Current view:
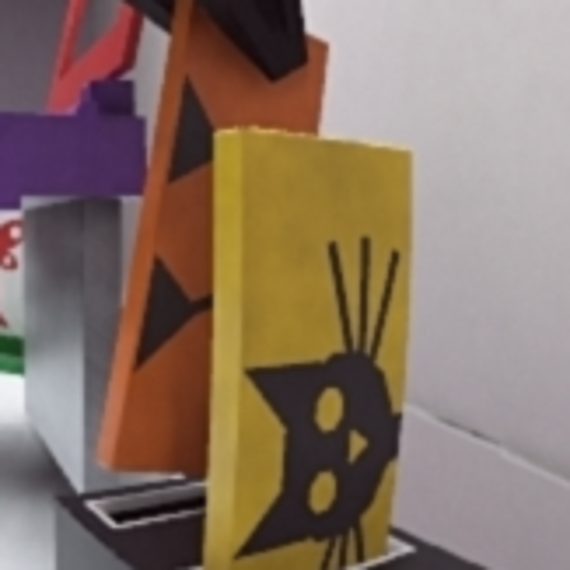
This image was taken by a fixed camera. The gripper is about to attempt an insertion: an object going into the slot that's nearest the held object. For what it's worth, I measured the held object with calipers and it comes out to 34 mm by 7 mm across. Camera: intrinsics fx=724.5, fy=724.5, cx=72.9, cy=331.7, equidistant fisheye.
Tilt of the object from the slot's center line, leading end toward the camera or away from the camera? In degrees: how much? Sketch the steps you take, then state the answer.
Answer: If it were straight, the object would be seen about 71° from end-on
It's seen about 78° from end-on
Its top leans 78 - 71 = 7° away from the camera, so its leading end points toward the camera
Final answer: Toward, 7°
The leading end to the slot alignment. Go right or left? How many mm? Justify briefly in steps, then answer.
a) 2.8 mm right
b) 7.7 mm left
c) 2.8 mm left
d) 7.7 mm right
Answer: Leading end at (179, 470), slot at (193, 497)
Gap along the axis ≈ 6.1 mm
Pushed straight in, it lands at (178, 499)
Its miss has a component of 14.1 px left
Scale that way ≈ 5.03 px/mm
Offset = 14.1 / 5.03 = 2.8 mm
Final answer: a
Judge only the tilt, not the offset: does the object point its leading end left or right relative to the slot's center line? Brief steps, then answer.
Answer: Leading end at (179, 470)
50 mm back along its center line: (227, 216)
If it were straight, that would be at (184, 210)
The difference has a component of 43.5 px right
At about 5.28 px/mm, that's 43.5 / 5.28 = 8.2 mm
Its top leans asin(8.2 / 50) = 9° that way, so its leading end points left
Final answer: Left
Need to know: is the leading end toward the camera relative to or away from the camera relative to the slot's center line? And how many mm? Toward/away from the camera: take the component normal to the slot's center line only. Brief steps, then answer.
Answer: Leading end at (179, 470), slot at (193, 497)
Gap along the axis ≈ 6.1 mm
Pushed straight in, it lands at (178, 499)
Its miss has a component of 2.3 px toward the camera
Scale that way ≈ 1.8 px/mm
Offset = 2.3 / 1.8 = 1.3 mm
Final answer: Toward, 1.3 mm
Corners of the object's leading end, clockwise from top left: (94, 460), (239, 470), (258, 479), (109, 470)
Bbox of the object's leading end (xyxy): [94, 460, 258, 479]
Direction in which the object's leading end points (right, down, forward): [-0.18, 0.98, 0.05]
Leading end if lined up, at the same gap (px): (194, 469)
